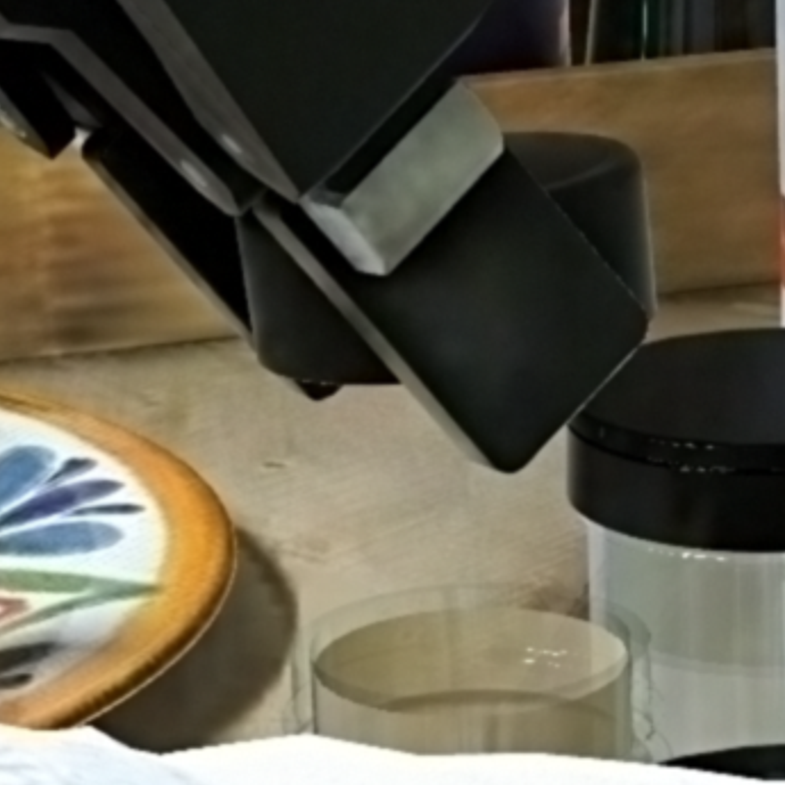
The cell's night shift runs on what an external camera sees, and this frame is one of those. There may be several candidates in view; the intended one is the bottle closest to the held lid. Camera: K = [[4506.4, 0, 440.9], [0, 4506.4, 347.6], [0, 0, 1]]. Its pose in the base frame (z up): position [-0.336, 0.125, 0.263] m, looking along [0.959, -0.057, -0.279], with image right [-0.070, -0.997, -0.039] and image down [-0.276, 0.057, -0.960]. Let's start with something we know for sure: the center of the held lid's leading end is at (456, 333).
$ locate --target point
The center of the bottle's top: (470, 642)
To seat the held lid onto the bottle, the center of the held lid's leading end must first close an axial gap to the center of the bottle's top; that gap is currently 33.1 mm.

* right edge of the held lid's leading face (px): (657, 309)
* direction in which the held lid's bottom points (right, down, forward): [0.12, 0.97, 0.23]
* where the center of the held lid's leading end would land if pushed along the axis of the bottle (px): (469, 642)
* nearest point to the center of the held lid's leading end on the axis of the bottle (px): (458, 333)
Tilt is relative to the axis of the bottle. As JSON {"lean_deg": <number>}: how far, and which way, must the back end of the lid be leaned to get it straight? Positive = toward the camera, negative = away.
{"lean_deg": 3.0}
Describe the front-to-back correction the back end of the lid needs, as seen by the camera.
Leaning toward the camera
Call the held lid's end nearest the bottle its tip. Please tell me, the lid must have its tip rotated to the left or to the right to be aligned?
To the left.
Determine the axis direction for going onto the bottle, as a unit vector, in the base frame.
[0.00, 0.00, -1.00]
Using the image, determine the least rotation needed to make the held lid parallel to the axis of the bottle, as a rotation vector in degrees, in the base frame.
[5, -3, 0]
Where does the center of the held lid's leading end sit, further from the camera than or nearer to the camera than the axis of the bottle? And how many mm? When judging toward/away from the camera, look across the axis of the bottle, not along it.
nearer, 0.1 mm
